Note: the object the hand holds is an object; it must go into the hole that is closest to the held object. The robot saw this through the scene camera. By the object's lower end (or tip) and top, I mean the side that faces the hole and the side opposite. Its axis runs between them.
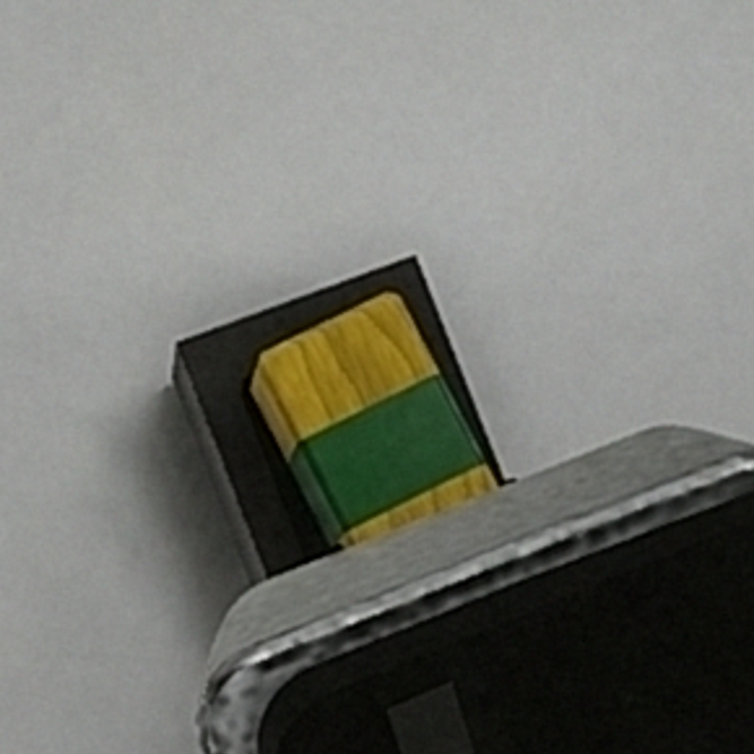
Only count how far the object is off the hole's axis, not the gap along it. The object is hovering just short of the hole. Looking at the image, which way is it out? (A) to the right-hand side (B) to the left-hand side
A

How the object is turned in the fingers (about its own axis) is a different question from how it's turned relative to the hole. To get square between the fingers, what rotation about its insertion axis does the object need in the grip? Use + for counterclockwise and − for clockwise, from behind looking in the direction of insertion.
-6.1°

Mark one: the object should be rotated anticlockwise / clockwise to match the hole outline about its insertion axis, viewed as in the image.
clockwise

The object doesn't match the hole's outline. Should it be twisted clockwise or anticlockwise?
clockwise

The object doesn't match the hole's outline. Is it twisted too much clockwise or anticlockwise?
anticlockwise

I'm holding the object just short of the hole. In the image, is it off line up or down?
up

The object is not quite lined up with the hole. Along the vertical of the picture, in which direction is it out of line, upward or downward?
Upward
